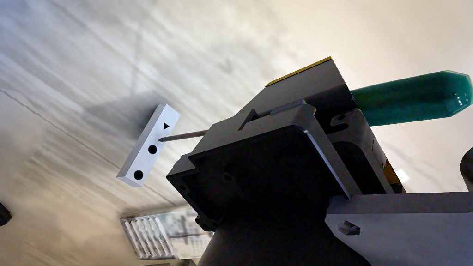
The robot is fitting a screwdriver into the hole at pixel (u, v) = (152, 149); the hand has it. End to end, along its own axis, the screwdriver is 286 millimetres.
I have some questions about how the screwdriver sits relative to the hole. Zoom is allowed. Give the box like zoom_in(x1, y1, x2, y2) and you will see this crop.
zoom_in(100, 90, 200, 190)
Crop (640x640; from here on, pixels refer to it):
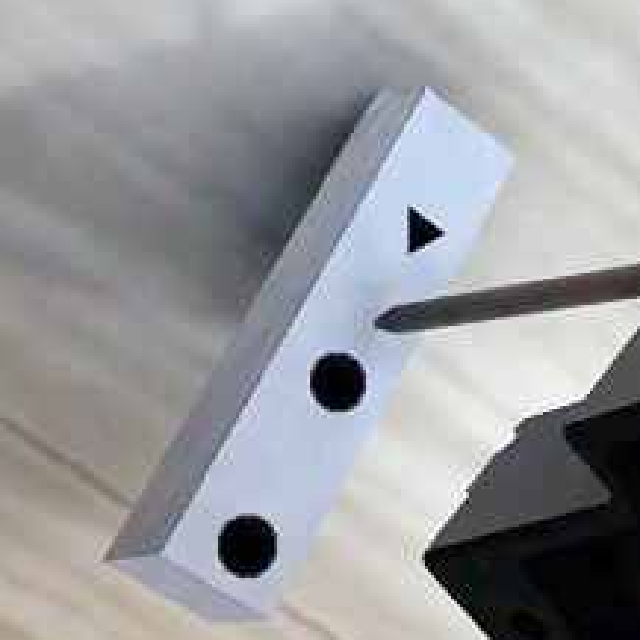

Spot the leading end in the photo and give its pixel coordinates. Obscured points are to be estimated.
(376, 323)

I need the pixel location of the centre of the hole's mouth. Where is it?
(338, 381)

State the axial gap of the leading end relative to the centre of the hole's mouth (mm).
1.2 mm

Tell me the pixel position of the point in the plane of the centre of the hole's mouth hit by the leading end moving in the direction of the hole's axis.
(372, 324)

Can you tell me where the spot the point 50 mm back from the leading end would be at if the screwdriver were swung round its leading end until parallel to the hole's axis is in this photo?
(531, 280)

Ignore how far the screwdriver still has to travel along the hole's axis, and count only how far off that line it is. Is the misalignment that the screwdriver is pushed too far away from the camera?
Yes

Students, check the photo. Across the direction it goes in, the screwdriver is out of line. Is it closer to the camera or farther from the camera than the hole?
Farther

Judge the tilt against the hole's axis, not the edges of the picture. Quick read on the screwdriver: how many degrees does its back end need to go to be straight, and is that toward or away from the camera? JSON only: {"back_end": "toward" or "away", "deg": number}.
{"back_end": "away", "deg": 3}

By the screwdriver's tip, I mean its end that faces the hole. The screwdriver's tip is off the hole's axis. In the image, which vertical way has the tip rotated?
Up

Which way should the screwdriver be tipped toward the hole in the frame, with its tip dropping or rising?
dropping

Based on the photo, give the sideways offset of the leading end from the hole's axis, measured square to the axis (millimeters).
12.0 mm
